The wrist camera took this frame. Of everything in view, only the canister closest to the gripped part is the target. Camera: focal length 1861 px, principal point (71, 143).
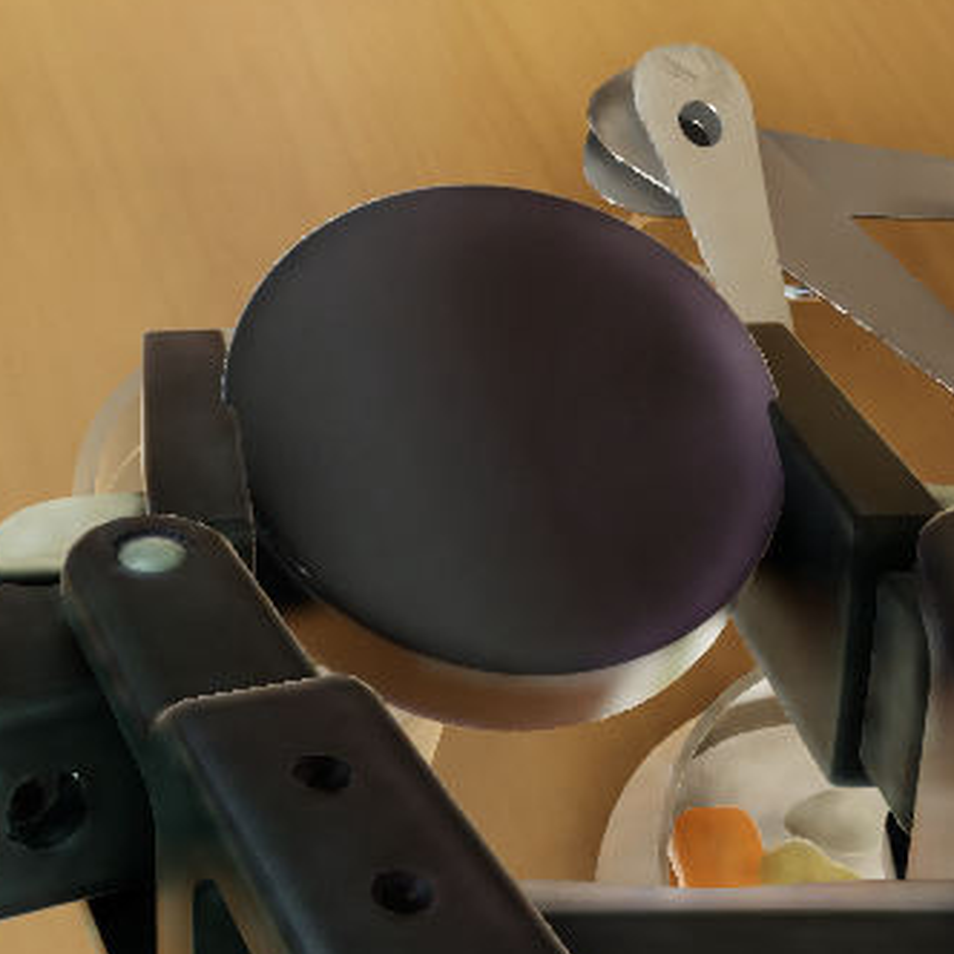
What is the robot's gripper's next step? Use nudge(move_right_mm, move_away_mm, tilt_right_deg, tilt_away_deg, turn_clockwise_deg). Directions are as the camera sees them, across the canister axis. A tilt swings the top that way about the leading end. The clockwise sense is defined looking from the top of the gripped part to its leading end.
nudge(-17.3, 3.9, 0, 1, 0)
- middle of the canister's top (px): (275, 495)
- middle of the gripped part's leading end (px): (480, 475)
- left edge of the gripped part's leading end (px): (221, 421)
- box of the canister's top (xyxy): [76, 327, 479, 687]
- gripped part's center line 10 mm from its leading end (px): (497, 416)
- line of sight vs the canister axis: 28°
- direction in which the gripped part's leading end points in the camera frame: [0.04, 0.61, 0.79]
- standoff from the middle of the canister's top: 18.3 mm
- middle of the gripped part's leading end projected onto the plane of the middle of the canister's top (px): (453, 572)
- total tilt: 1°
